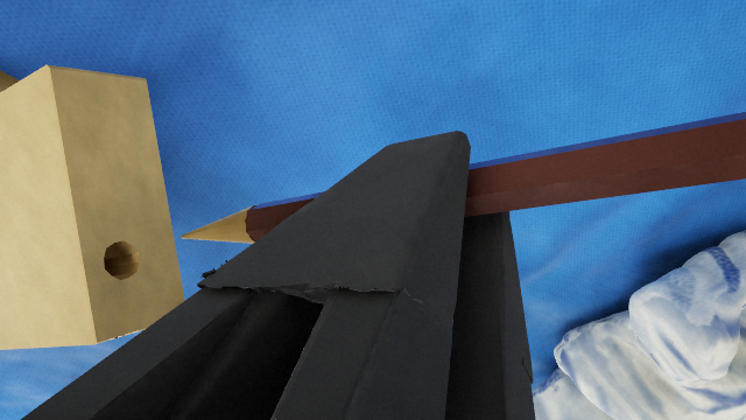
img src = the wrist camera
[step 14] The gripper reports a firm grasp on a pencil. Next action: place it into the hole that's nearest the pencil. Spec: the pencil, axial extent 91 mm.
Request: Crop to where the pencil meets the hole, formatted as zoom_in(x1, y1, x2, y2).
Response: zoom_in(0, 80, 290, 370)
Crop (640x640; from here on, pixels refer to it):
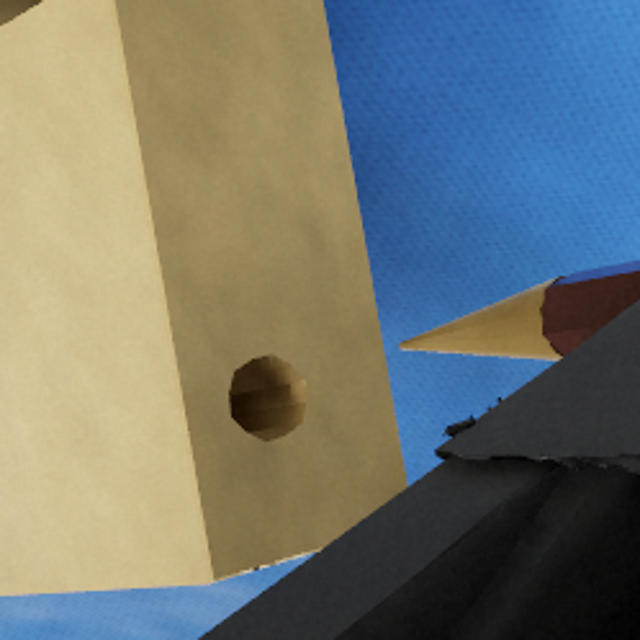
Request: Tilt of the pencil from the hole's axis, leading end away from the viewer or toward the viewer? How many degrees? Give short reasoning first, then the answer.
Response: If it were straight, the pencil would be seen about 38° from end-on
It's seen about 39° from end-on
Its tail end leans 39 - 38 = 1° away from the viewer, so its leading end points toward the viewer
Answer: toward, 1°
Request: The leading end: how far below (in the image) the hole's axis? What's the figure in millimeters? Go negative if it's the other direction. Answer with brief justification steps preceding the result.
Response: Leading end at x=401, y=345, hole at x=268, y=397
Gap along the axis ≈ 17.9 mm
Pushed straight in, it lands at x=279, y=372
Its miss has a component of 22.8 px toward the top of the picture
Scale that way ≈ 10.76 px/mm
Offset = 22.8 / 10.76 = 2.1 mm
Answer: -2.1
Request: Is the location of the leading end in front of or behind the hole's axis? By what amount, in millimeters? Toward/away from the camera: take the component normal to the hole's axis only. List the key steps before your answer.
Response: Leading end at x=401, y=345, hole at x=268, y=397
Gap along the axis ≈ 17.9 mm
Pushed straight in, it lands at x=279, y=372
Its miss has a component of 15.8 px away from the viewer
Scale that way ≈ 9.93 px/mm
Offset = 15.8 / 9.93 = 1.6 mm
Answer: behind, 1.6 mm
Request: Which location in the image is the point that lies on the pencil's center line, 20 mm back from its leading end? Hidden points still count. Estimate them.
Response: x=572, y=317
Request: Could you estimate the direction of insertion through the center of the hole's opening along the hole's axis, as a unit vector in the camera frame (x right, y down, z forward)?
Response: [-0.83, 0.16, 0.54]
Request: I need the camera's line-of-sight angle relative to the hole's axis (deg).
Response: 32°
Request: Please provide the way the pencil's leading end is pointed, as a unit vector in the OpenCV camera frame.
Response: [-0.84, 0.13, 0.52]
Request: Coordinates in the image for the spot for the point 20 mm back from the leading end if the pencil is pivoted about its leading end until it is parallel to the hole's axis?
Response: x=567, y=310
